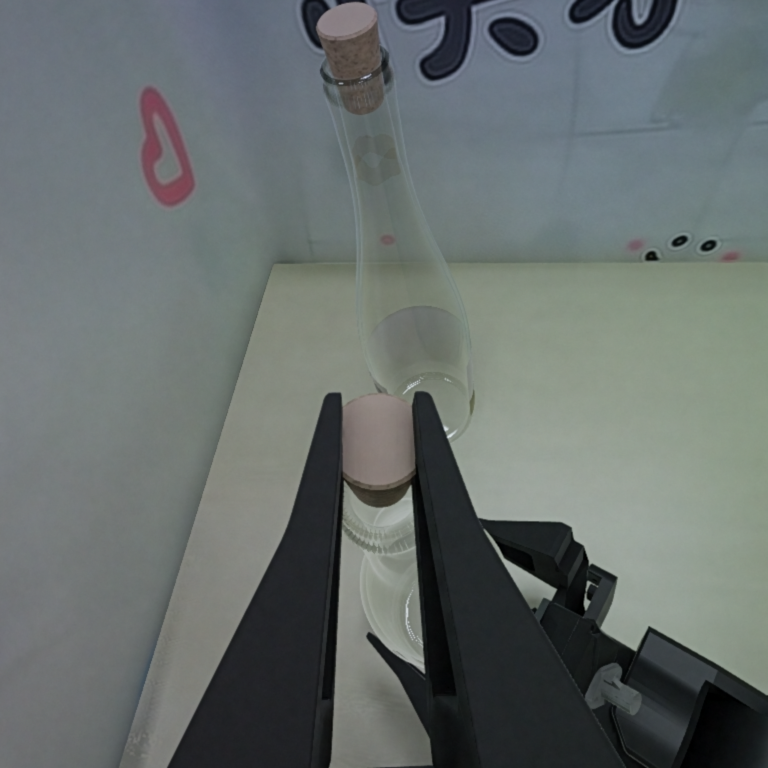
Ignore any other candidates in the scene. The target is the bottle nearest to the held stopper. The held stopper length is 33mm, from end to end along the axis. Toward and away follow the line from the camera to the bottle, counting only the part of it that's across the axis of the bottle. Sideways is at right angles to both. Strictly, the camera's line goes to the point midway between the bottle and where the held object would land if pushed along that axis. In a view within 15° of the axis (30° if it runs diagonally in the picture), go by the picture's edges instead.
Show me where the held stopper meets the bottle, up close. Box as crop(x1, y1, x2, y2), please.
crop(280, 380, 460, 560)
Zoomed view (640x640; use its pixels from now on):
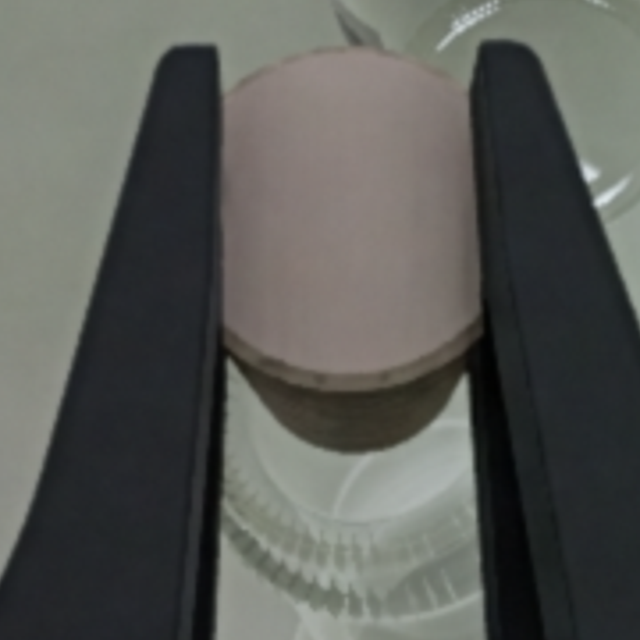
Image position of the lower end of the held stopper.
(356, 348)
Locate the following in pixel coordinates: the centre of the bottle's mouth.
(361, 381)
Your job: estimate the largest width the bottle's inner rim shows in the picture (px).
284 px
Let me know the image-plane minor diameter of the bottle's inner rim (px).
264 px
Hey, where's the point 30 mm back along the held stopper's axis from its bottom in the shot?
(348, 224)
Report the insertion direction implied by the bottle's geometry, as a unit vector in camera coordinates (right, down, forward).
[0.17, 0.48, 0.86]
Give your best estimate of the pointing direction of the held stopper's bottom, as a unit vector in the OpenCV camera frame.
[0.01, 0.42, 0.91]
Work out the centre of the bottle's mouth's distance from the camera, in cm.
15.8 cm
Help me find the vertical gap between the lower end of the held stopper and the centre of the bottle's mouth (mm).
2.2 mm
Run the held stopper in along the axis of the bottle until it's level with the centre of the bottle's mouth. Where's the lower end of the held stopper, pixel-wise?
(361, 358)
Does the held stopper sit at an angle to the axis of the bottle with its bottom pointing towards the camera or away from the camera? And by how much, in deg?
away, 8°
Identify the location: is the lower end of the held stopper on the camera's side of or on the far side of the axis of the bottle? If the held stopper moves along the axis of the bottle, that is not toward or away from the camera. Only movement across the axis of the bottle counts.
far side
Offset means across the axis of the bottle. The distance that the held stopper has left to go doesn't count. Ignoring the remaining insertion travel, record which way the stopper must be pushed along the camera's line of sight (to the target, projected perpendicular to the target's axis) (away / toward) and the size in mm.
Toward, 1.7 mm
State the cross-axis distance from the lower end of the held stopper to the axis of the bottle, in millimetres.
1.9 mm
